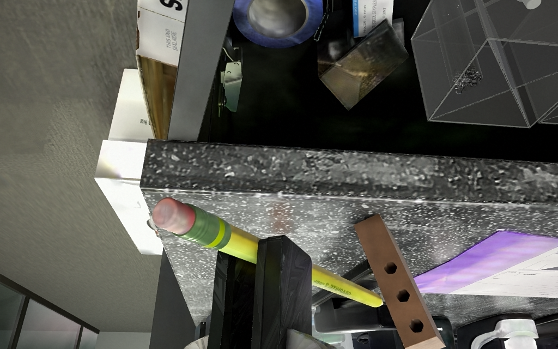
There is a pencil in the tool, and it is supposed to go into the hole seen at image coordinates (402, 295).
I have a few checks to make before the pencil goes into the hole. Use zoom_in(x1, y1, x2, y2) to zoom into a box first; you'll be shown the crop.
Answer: zoom_in(340, 249, 440, 349)
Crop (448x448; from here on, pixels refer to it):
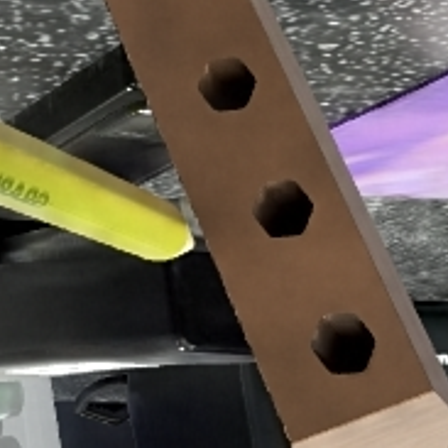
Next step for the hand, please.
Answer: Swing the pencil's back end 2° right and 5° up in the image, pivoting on its leading end. Move the pencil 10.2 mm right and 5.9 mm up in the image. Then push it straight in.
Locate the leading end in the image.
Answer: (193, 245)
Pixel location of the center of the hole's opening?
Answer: (282, 208)
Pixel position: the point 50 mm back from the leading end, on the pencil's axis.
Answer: (78, 196)
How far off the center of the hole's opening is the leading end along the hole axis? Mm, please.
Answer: Unclear when looking along the axis: roughly 0 to 14 mm. A look from the side would settle it.
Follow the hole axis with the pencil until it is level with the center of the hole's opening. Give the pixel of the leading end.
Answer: (211, 260)
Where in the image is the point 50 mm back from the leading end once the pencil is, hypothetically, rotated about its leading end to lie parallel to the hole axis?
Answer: (92, 156)
